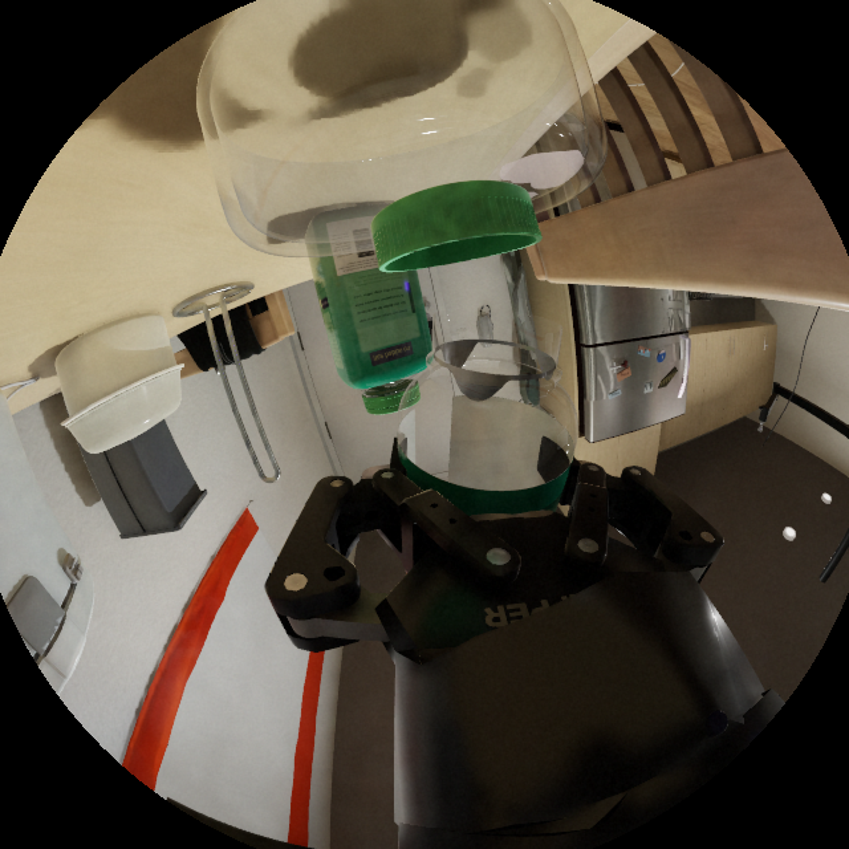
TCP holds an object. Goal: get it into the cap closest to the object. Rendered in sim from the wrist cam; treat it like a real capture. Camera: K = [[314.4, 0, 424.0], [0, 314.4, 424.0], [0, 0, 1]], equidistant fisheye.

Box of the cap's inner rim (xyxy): [383, 234, 536, 268]
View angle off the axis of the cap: 82°
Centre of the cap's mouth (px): [460, 252]
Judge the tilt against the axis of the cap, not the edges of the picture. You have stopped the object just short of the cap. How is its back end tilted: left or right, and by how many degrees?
Left, 13°
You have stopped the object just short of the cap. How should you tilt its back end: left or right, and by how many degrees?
Right, 13°
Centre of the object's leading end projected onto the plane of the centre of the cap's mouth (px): [485, 249]
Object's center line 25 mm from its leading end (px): [493, 378]
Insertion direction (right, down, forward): [-0.21, -0.91, -0.37]
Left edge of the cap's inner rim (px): [387, 268]
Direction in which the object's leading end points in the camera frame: [0.00, -0.87, -0.49]
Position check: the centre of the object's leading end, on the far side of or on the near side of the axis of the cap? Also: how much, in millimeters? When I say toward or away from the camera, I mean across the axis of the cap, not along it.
Hard to tell from this view: somewhere between 1 mm to the far side and 16 mm to the far side. I'd look again from closer, or from another side.
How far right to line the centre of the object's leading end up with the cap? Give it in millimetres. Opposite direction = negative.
-9
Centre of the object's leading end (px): [498, 318]
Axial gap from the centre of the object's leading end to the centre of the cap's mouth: 27 mm
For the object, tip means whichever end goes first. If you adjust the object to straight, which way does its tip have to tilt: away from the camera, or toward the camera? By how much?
Away from the camera, 5 degrees
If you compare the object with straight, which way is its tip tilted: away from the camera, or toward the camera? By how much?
Toward the camera, 5 degrees
